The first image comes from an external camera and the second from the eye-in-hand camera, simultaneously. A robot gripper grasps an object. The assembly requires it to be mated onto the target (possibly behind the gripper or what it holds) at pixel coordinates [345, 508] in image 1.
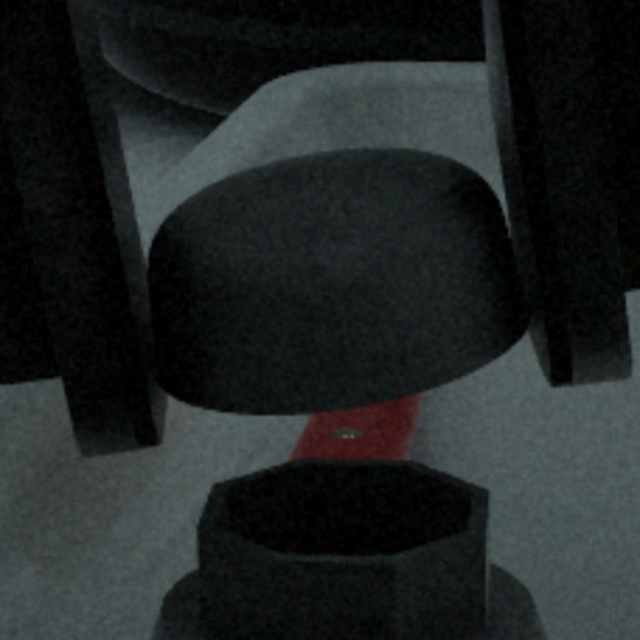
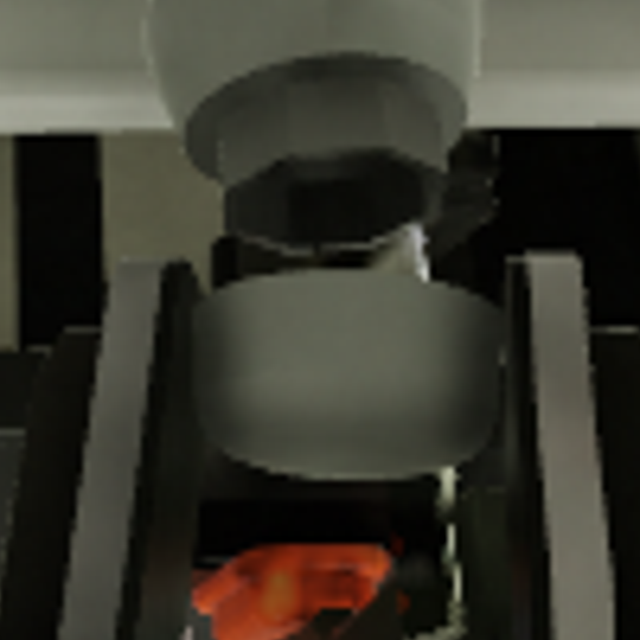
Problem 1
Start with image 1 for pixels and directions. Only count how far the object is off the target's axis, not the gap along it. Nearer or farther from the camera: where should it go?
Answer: nearer
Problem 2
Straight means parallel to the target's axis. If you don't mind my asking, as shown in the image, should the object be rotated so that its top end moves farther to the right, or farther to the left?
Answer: Its top end should move 8° farther to the right.
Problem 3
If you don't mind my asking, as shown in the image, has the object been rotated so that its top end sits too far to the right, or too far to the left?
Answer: Its top end sits 8° too far to the left.
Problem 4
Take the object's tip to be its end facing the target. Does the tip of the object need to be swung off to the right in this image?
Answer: No.
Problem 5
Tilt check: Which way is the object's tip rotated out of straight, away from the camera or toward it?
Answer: The tip is rotated 3° away from the camera.
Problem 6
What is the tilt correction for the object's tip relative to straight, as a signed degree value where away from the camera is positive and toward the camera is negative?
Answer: -3°
